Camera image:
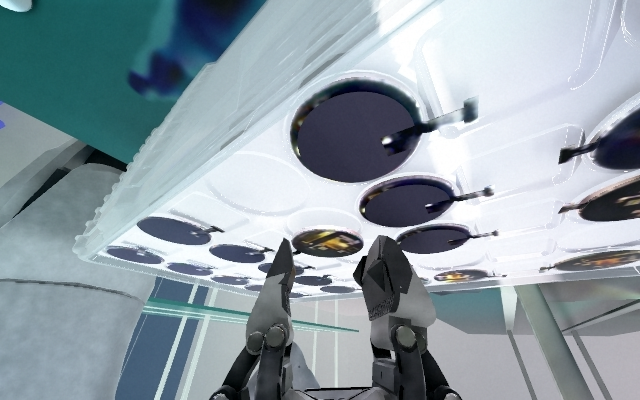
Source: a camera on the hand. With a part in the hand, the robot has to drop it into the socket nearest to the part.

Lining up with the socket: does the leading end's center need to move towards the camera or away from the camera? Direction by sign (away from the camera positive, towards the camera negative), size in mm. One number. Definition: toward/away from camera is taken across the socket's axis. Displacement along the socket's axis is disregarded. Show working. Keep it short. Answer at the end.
Leading end at (327, 241), socket at (323, 230)
Gap along the axis ≈ 4.7 mm
Pushed straight in, it lands at (327, 234)
Its miss has a component of 3.7 px away from the camera
Scale that way ≈ 0.67 px/mm
Offset = 3.7 / 0.67 = 5.5 mm
Final answer: -5.5

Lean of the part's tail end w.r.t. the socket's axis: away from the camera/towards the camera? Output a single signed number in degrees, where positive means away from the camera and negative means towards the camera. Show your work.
Leading end at (327, 241)
10 mm back along its center line: (326, 256)
If it were straight, that would be at (326, 256)
The difference has a component of 0.0 px towards the camera
At about 0.55 px/mm, that's 0.0 / 0.55 = 0.0 mm
Its tail end leans asin(0.0 / 10) = 0° that way
Final answer: 0

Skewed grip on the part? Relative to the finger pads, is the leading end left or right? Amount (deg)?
Can't tell exactly from this view: probably between 3° left and 34° right. A closer look or another angle would help.

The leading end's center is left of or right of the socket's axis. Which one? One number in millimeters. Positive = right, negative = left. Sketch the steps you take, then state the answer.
Leading end at (327, 241), socket at (323, 230)
Gap along the axis ≈ 4.7 mm
Pushed straight in, it lands at (327, 234)
Its miss has a component of 4.7 px right
Scale that way ≈ 1.55 px/mm
Offset = 4.7 / 1.55 = 3.0 mm
Final answer: 3.0

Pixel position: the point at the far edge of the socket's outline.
(322, 245)

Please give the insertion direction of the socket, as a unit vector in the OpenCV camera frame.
[0.04, -0.83, 0.55]

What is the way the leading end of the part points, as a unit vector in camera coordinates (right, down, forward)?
[0.04, -0.83, 0.56]

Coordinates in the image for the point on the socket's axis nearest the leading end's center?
(322, 237)

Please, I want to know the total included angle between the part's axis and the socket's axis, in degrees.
0
